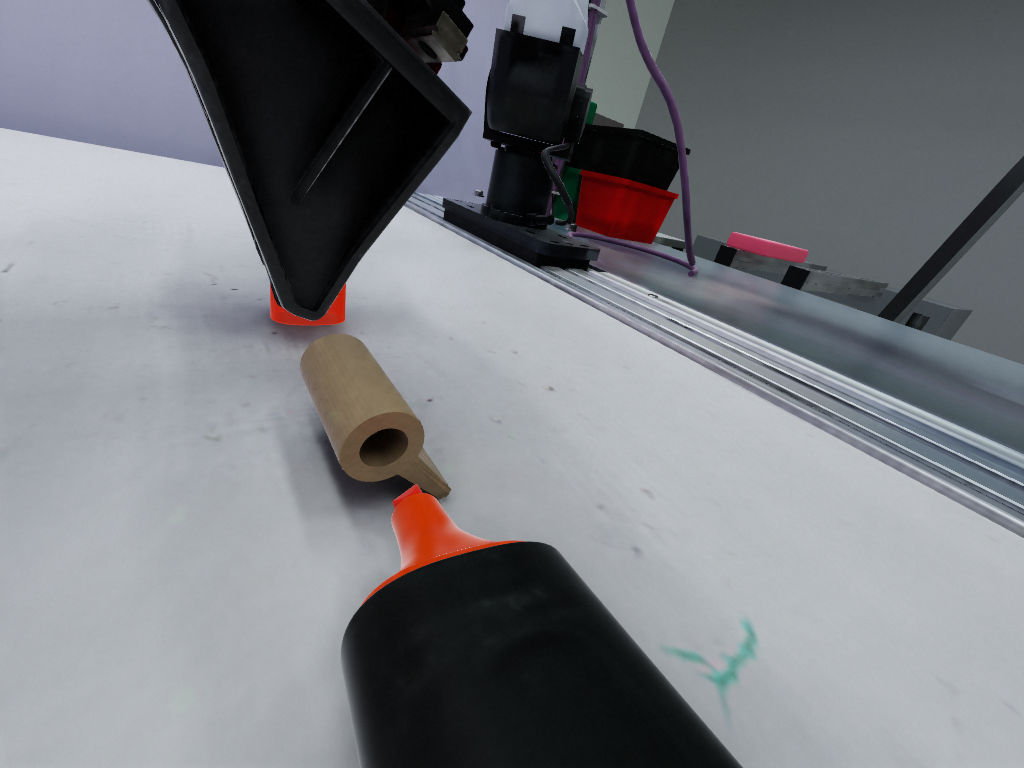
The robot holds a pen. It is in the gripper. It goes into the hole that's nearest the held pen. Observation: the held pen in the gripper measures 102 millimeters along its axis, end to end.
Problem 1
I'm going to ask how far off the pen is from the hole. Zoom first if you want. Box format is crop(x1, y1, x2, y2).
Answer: crop(270, 380, 590, 700)
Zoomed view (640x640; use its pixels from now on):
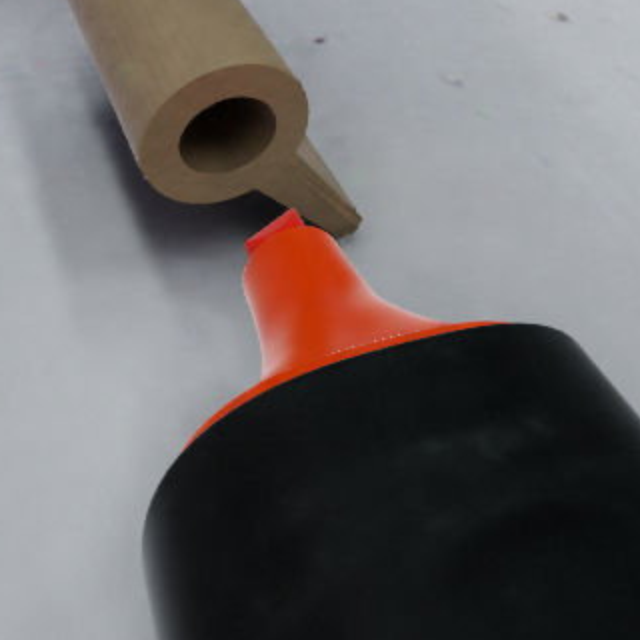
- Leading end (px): [271, 226]
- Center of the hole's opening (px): [229, 136]
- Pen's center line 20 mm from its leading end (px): [351, 378]
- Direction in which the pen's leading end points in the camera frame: [-0.48, -0.29, 0.83]
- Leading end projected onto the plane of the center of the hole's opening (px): [229, 150]
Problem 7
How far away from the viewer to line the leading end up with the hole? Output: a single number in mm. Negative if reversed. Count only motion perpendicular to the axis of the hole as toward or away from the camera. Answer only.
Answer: -1.6
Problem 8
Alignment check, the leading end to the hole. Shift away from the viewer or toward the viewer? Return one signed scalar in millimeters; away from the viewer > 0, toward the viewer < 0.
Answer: -1.6
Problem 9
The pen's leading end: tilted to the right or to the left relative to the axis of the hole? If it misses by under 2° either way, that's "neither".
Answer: neither
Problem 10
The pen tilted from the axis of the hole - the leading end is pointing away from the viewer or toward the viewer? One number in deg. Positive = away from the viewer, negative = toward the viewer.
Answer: +15
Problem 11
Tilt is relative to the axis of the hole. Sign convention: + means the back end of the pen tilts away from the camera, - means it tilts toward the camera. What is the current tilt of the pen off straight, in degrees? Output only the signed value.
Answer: -15
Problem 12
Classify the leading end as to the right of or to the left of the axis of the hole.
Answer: Left
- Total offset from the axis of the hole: 1.7 mm
